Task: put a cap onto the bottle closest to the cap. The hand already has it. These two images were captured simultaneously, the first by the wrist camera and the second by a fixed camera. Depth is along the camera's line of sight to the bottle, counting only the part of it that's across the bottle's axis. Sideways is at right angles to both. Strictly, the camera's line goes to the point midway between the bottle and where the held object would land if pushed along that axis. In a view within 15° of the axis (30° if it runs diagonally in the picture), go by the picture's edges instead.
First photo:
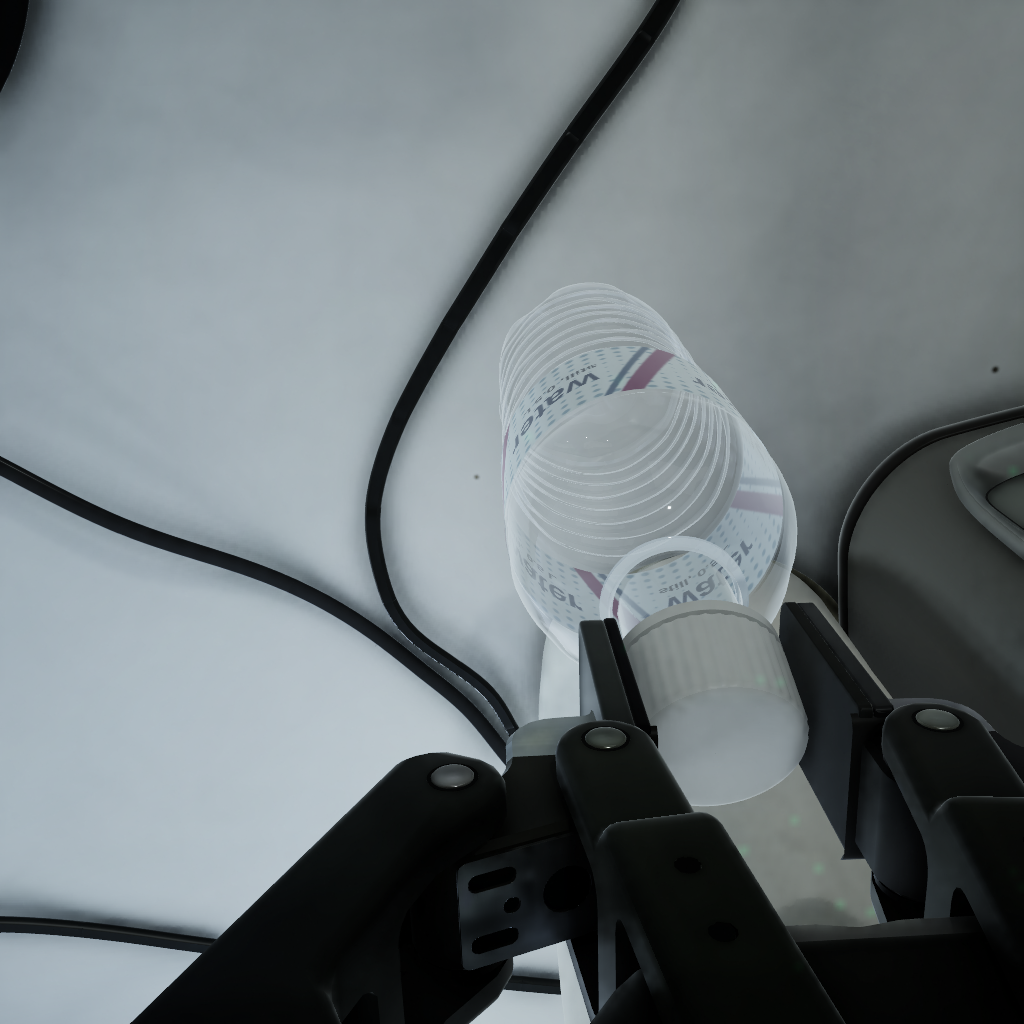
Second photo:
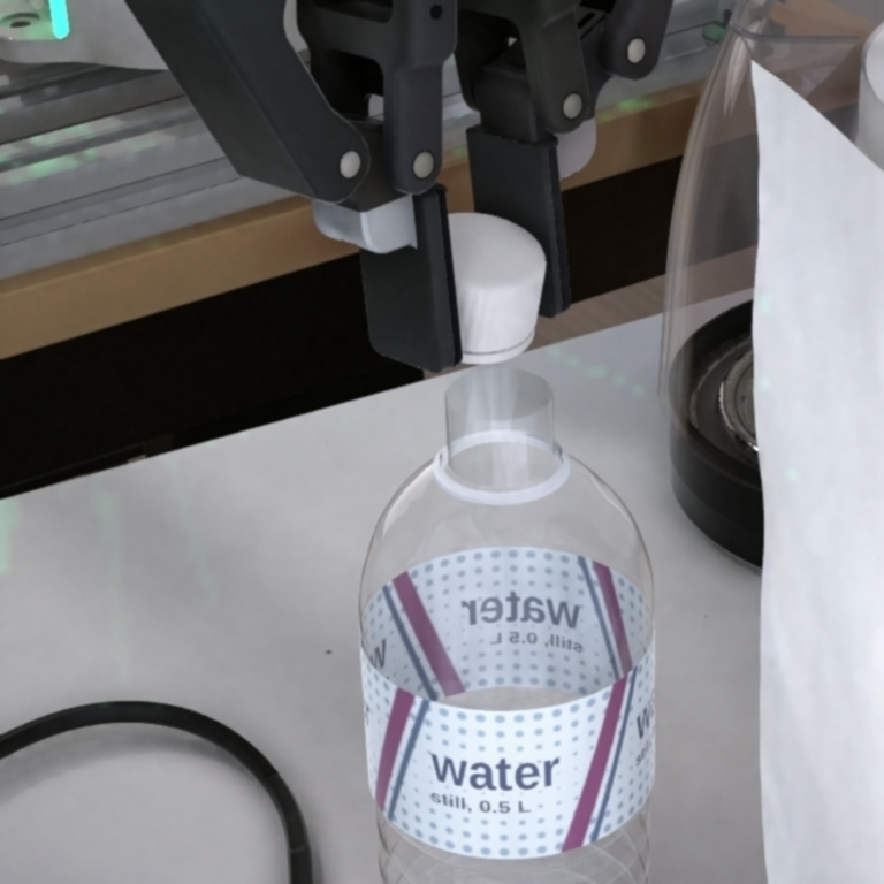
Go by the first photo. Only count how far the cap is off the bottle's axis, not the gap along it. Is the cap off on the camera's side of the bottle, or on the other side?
the camera's side
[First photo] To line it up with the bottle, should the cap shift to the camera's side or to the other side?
the other side
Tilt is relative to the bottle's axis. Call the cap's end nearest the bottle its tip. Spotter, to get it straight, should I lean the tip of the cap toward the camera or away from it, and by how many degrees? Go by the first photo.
Away from the camera, 13.2°
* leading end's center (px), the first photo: x=696, y=664
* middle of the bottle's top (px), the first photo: x=690, y=650
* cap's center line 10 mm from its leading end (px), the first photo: x=708, y=710
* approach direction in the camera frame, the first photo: [-0.03, -0.39, 0.92]
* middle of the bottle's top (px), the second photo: x=498, y=393
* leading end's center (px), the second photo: x=467, y=321
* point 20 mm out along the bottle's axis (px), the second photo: x=495, y=306
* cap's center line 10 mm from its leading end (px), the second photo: x=474, y=282
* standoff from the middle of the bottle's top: 1.51 cm
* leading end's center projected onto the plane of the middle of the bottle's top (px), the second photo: x=469, y=386
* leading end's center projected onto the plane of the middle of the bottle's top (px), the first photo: x=679, y=619
